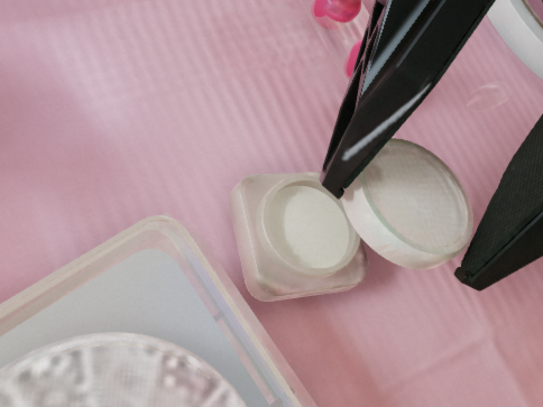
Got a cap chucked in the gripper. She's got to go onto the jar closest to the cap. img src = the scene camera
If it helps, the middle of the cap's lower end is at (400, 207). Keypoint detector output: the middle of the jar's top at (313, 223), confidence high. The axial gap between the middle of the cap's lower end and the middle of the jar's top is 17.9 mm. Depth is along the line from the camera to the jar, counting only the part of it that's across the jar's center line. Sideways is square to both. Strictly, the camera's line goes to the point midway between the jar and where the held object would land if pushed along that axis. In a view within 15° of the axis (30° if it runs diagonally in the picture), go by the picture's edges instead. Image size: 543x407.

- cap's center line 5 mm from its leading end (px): (413, 196)
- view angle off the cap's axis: 47.7°
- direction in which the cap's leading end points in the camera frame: [-0.45, 0.54, 0.71]
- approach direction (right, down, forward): [-0.38, 0.42, 0.82]
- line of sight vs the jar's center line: 31.3°
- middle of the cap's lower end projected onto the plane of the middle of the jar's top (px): (361, 231)
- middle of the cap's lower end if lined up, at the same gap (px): (347, 197)

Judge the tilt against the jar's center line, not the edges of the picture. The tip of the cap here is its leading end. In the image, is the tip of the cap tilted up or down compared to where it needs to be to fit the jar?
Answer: down

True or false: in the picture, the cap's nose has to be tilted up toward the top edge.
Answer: True

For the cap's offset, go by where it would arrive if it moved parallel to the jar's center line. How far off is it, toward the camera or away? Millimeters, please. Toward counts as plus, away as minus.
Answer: -10 mm

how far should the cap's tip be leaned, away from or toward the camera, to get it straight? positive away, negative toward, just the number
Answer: +9.6°

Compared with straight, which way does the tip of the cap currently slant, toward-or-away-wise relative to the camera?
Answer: Toward the camera
